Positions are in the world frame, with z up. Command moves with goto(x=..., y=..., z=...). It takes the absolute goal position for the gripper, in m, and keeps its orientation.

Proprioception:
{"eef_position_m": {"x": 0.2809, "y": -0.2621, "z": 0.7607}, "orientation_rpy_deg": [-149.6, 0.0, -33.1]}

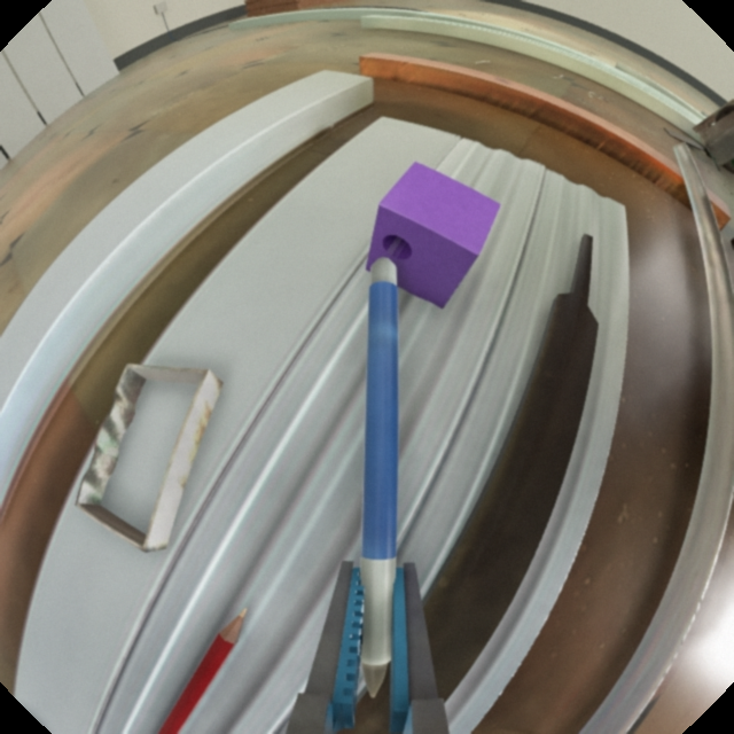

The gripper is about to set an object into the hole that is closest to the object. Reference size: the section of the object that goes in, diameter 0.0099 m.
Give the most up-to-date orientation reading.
[-149.6, 0.0, -33.1]

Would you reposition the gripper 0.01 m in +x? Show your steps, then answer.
Now at {"x": 0.2809, "y": -0.2621, "z": 0.7607}
Move by {"x": 0.0100, "y": 0.0000, "z": 0.0000}
x: 0.2809 + 0.0100 = 0.2909
y: -0.2621 + 0.0000 = -0.2621
z: 0.7607 + 0.0000 = 0.7607
So: goto(x=0.2909, y=-0.2621, z=0.7607)
